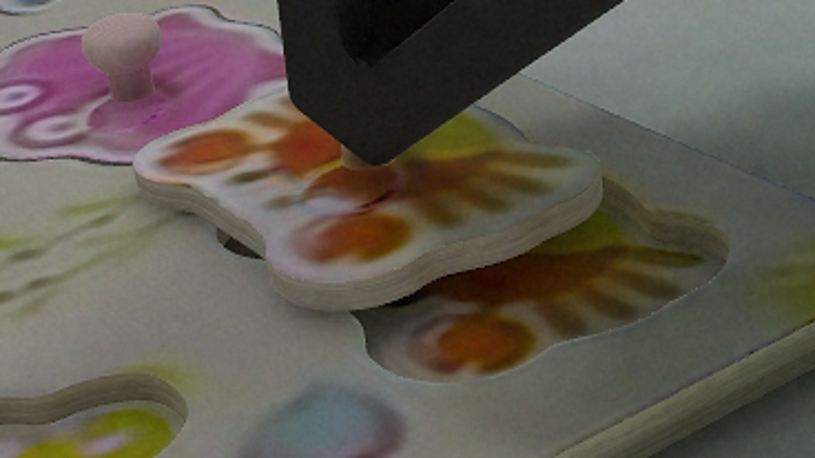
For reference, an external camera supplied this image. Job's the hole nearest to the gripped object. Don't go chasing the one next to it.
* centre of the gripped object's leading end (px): (357, 187)
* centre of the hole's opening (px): (456, 235)
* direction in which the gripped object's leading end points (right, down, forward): [0.15, 0.89, 0.43]
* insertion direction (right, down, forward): [0.15, 0.88, 0.44]
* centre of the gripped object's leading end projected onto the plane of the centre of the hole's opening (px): (358, 194)
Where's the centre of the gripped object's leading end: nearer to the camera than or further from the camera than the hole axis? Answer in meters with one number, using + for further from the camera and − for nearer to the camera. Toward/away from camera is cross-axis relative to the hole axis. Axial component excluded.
0.0149
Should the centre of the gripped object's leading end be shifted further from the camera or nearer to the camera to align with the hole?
nearer
